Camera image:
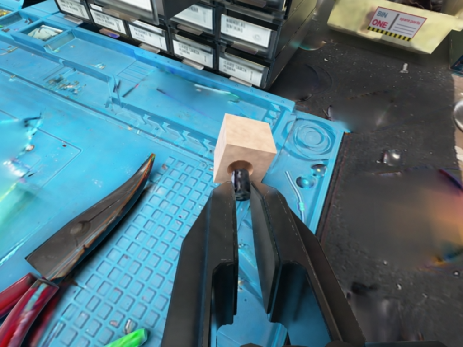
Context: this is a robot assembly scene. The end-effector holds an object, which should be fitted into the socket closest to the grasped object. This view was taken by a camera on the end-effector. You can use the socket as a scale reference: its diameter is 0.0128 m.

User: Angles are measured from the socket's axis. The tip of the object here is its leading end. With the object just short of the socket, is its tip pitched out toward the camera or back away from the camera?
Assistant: Out toward the camera
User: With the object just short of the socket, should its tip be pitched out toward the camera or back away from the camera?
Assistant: Back away from the camera
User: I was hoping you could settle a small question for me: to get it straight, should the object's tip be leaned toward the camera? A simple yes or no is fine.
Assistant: No
